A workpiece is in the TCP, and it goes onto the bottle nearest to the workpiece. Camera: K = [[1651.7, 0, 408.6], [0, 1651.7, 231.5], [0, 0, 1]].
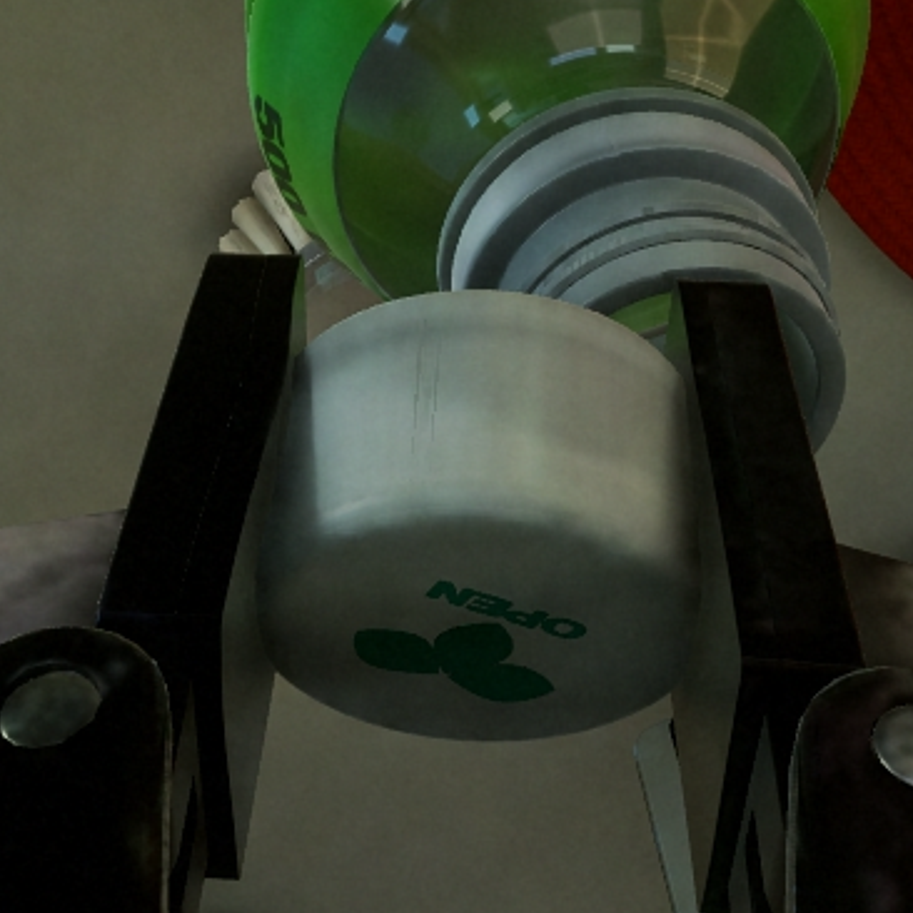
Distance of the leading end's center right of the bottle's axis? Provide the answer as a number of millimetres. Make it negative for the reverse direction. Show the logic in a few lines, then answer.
Leading end at (482, 422), bottle at (681, 405)
Gap along the axis ≈ 5.8 mm
Pushed straight on, it lands at (473, 371)
Its miss has a component of 191.9 px left
Scale that way ≈ 13.54 px/mm
Offset = 191.9 / 13.54 = 14.2 mm
So: -14.2
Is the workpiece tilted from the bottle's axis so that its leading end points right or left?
right
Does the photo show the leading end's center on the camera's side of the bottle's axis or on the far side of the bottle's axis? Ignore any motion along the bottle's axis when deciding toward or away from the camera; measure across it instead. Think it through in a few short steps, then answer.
Leading end at (482, 422), bottle at (681, 405)
Gap along the axis ≈ 5.8 mm
Pushed straight on, it lands at (473, 371)
Its miss has a component of 86.5 px towards the camera
Scale that way ≈ 10.4 px/mm
Offset = 86.5 / 10.4 = 8.3 mm
So: camera's side
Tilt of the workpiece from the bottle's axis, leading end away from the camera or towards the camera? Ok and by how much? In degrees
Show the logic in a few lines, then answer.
Leading end at (482, 422)
10 mm back along its center line: (479, 544)
If it were straight, that would be at (501, 520)
The difference has a component of 20.7 px away from the camera
At about 11.19 px/mm, that's 20.7 / 11.19 = 1.8 mm
Its back end leans asin(1.8 / 10) = 10° that way, so its leading end points towards the camera
So: 10° towards
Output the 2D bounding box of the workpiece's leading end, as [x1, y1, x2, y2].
[270, 280, 696, 539]
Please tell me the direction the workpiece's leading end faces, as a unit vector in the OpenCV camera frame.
[0.05, -0.72, 0.69]
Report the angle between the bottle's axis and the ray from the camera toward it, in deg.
42
